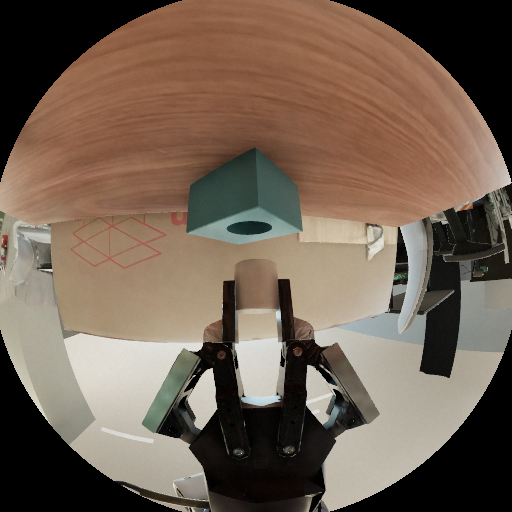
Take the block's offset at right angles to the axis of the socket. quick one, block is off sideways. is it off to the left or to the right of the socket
to the right

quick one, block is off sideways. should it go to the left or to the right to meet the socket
to the left

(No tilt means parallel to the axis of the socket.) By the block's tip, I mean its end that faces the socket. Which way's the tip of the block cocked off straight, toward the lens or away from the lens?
Away
